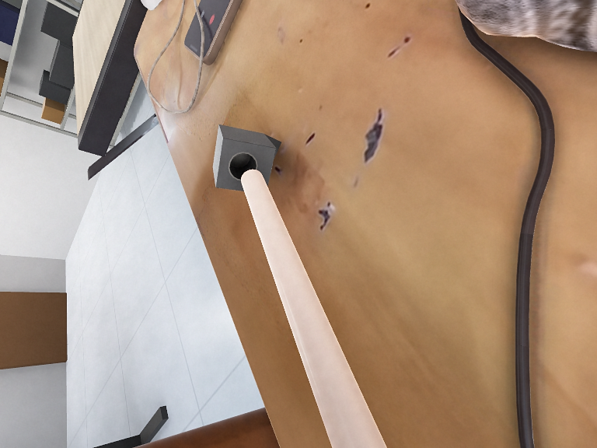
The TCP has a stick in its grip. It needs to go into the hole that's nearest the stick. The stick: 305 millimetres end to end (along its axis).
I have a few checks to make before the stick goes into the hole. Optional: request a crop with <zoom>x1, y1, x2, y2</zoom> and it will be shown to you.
<zoom>200, 140, 300, 240</zoom>
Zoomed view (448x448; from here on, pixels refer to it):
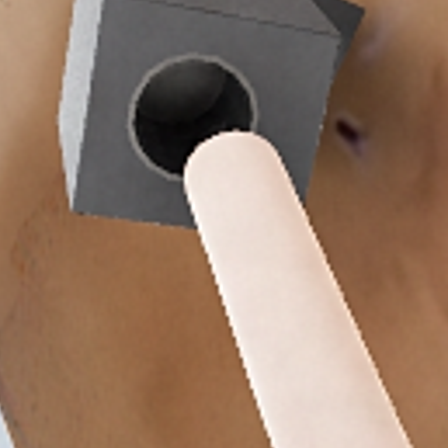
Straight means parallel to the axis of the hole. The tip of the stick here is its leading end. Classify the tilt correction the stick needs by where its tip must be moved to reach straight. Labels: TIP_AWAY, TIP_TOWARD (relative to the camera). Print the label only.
TIP_AWAY
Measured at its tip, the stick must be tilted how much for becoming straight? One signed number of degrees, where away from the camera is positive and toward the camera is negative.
+9°
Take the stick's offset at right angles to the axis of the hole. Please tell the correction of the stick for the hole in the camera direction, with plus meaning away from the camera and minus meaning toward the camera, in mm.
-2.2 mm
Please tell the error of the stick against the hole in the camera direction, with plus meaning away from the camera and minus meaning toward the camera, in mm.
+2.2 mm
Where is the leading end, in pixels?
[232, 175]
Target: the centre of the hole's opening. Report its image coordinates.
[193, 119]
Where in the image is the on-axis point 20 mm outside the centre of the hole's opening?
[217, 176]
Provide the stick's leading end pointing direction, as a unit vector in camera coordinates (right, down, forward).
[-0.32, -0.58, 0.75]
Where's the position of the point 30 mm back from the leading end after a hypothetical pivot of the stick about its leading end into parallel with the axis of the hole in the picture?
[281, 284]
